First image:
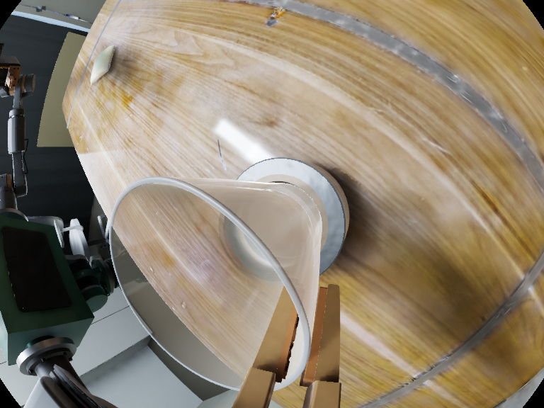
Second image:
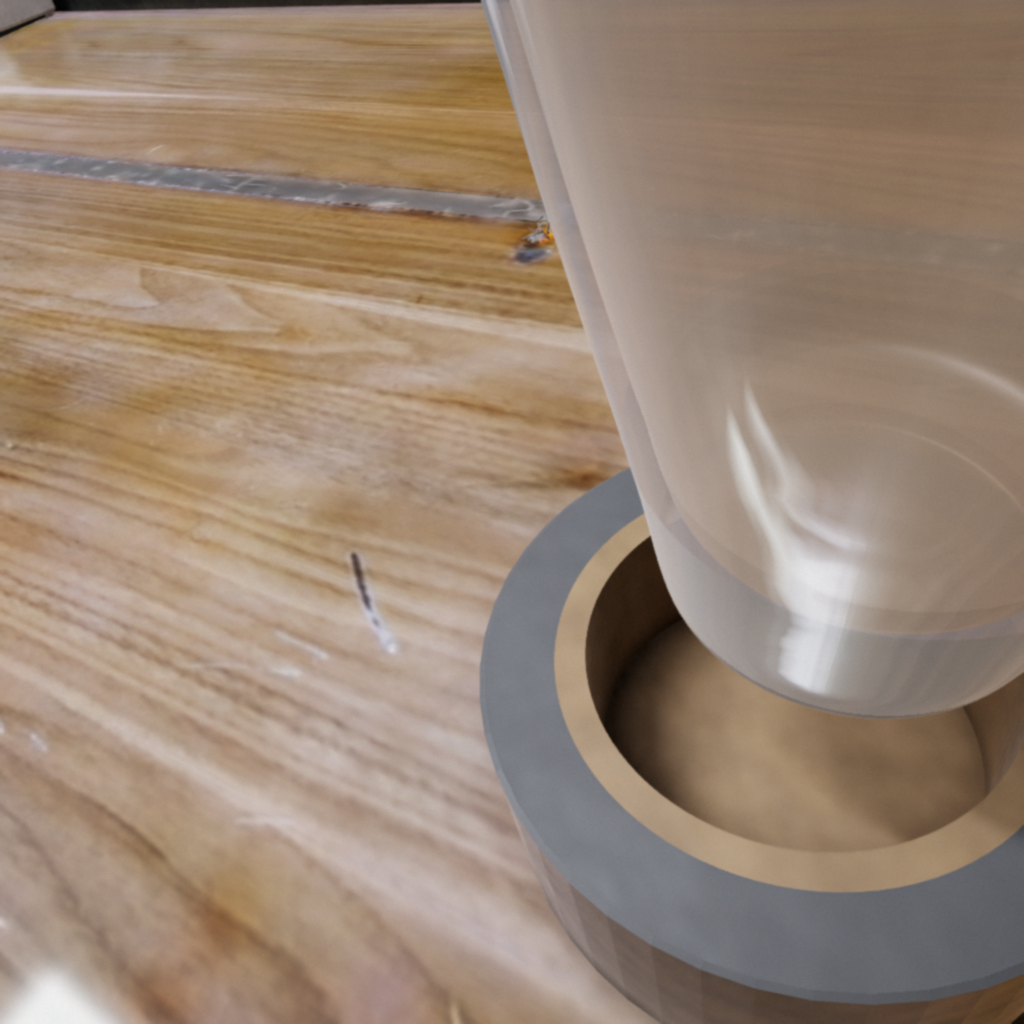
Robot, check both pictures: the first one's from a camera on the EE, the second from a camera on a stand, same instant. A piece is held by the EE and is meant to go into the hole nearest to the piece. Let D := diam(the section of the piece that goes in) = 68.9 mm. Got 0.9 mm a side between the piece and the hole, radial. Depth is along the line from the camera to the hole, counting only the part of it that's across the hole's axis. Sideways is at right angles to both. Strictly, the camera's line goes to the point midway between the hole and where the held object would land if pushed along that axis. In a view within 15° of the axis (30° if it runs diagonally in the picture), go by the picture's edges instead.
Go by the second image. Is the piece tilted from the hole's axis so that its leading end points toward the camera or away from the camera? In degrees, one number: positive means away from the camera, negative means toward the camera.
+5
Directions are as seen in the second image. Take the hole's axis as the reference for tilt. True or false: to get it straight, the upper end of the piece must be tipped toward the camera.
False
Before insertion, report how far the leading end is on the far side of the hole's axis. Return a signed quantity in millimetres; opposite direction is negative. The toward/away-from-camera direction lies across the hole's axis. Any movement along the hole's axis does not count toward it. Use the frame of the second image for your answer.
+8.7
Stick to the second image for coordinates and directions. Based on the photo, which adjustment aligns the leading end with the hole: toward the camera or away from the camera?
Toward
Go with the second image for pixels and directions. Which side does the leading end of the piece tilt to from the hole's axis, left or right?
Left
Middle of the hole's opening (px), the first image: (278,224)
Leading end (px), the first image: (282,222)
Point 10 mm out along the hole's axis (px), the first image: (273,227)
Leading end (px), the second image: (846,551)
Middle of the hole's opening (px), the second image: (793,644)
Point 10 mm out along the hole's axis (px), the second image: (797,608)
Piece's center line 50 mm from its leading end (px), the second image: (916,299)
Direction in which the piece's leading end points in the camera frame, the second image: [0.14, 0.62, 0.77]
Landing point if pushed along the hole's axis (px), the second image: (837,610)
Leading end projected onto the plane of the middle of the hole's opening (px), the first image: (289,219)
